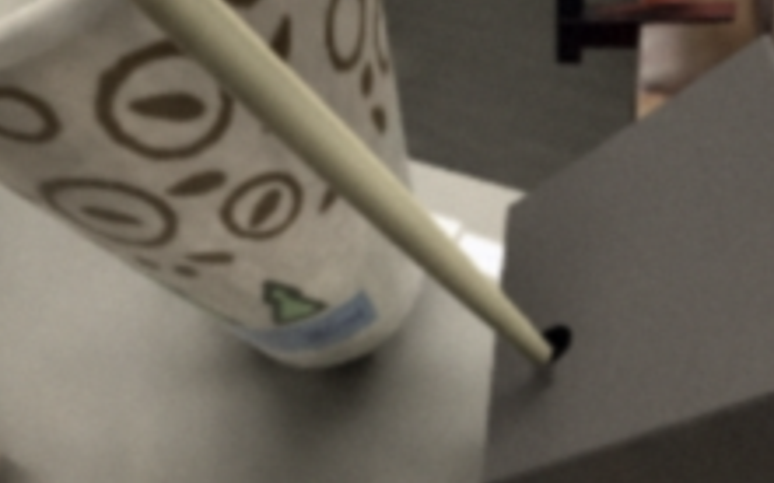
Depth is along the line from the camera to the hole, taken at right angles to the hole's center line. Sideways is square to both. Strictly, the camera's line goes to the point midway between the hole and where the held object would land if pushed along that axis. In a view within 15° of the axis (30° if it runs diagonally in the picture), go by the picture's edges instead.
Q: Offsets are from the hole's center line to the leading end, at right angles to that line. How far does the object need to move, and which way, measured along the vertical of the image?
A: 1 mm toward the top

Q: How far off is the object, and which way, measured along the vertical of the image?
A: 1 mm toward the bottom

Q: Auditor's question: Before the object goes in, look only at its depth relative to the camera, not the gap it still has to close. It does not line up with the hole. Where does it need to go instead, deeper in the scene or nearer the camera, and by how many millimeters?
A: Deeper in the scene, 4 mm

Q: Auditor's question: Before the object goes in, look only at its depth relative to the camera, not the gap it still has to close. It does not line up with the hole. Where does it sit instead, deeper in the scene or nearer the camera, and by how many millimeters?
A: Nearer the camera, 4 mm
